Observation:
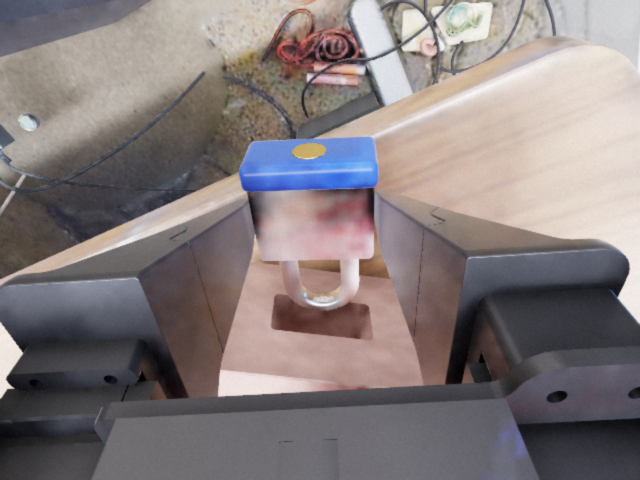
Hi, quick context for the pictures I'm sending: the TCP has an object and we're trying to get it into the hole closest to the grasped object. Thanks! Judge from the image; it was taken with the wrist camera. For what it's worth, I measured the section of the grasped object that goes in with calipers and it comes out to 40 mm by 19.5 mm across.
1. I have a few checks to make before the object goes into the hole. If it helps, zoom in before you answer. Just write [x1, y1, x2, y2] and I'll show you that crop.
[180, 100, 500, 420]
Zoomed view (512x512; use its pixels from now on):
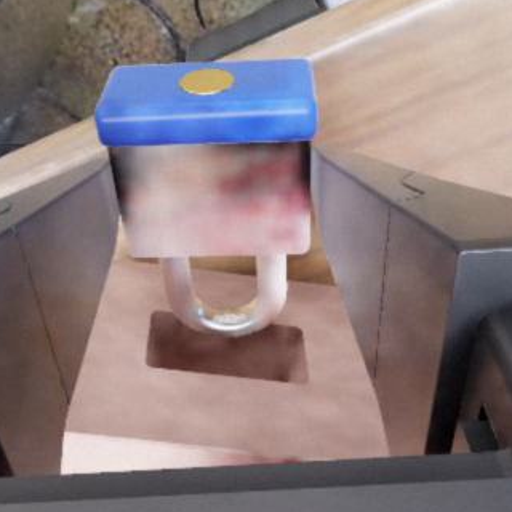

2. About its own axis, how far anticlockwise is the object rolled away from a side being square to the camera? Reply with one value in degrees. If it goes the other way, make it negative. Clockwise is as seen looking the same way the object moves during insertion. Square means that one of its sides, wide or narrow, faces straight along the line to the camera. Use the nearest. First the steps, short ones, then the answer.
Across its leading end, its midline runs from (204, 333) to (253, 332)
Square to the camera, that would run from (204, 335) to (253, 330)
So it's rolled about 6° clockwise
Final answer: -6

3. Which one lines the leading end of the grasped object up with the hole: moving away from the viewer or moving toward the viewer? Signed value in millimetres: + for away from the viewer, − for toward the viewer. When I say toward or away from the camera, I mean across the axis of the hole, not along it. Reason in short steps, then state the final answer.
Leading end at (229, 333), hole at (227, 345)
Gap along the axis ≈ 4.0 mm
Pushed straight in, it lands at (226, 344)
Its miss has a component of 1.4 px away from the viewer
Scale that way ≈ 2.66 px/mm
Offset = 1.4 / 2.66 = 0.5 mm
Final answer: -0.5

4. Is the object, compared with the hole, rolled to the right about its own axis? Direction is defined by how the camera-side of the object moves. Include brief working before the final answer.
Across its leading end, its midline runs from (204, 333) to (253, 332)
Matched to the hole, that would run from (204, 334) to (253, 331)
So it's rolled about 2° to the left
Final answer: no

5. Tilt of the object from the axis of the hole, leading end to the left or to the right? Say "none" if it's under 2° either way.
right

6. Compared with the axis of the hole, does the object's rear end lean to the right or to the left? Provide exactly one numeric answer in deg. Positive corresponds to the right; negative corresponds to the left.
-12

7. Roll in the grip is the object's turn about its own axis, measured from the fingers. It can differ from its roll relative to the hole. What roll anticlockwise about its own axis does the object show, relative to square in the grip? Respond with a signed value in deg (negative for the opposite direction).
-4

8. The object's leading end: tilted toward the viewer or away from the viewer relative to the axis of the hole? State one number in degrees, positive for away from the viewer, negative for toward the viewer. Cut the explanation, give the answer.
6

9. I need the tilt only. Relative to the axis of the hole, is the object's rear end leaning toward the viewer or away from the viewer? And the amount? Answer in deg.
toward, 6°

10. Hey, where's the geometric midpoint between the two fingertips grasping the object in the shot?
(220, 165)

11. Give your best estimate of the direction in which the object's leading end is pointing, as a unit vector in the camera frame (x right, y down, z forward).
[0.07, 0.79, 0.61]

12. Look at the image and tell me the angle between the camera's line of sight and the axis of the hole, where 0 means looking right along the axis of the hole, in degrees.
47°
